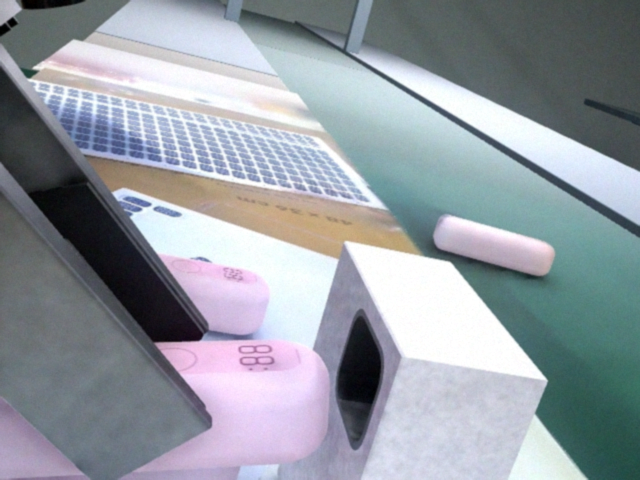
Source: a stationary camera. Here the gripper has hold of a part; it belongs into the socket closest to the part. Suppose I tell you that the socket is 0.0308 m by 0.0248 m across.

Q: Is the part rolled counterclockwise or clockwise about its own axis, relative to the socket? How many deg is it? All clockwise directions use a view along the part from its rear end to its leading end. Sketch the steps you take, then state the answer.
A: Across its leading end, its midline runs from (325, 429) to (329, 363)
Matched to the socket, that would run from (325, 428) to (329, 364)
So it's rolled about 2° counterclockwise
Answer: 2° counterclockwise

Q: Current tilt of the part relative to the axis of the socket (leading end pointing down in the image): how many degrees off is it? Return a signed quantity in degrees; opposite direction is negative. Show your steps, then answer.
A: Leading end at (327, 397)
50 mm back along its center line: (127, 405)
If it were straight, that would be at (130, 367)
The difference has a component of 38.5 px down in the image
At about 4.2 px/mm, that's 38.5 / 4.2 = 9.2 mm
Its rear end leans asin(9.2 / 50) = 11° that way, so its leading end points up in the image
Answer: -11

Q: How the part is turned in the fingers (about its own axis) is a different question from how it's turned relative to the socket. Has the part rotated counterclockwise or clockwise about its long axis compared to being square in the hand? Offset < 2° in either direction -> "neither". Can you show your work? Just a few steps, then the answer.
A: Across its leading end, its midline runs from (325, 429) to (329, 363)
Square in the fingers, that would run from (325, 426) to (330, 366)
So it's rolled about 7° counterclockwise
Answer: counterclockwise

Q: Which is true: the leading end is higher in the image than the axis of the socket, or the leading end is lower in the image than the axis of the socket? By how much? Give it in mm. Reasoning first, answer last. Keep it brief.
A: Leading end at (327, 397), socket at (357, 376)
Gap along the axis ≈ 5.8 mm
Pushed straight in, it lands at (348, 400)
Its miss has a component of 25.0 px down in the image
Scale that way ≈ 3.96 px/mm
Offset = 25.0 / 3.96 = 6.3 mm
Answer: 6.3 mm lower

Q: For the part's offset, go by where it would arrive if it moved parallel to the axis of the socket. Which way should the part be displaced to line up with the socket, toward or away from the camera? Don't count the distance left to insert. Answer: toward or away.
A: toward

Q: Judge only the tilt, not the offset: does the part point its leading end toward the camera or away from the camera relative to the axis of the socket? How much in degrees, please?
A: 6° toward

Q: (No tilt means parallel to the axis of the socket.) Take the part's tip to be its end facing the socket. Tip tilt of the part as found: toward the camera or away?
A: As found, the tip is tilted 6° toward the camera.

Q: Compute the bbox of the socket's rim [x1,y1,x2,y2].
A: [337, 315, 380, 441]

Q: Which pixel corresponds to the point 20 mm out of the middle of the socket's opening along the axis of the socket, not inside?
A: (281, 364)

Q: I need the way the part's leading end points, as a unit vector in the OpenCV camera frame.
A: [0.99, -0.01, 0.16]

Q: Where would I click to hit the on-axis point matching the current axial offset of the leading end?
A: (335, 372)
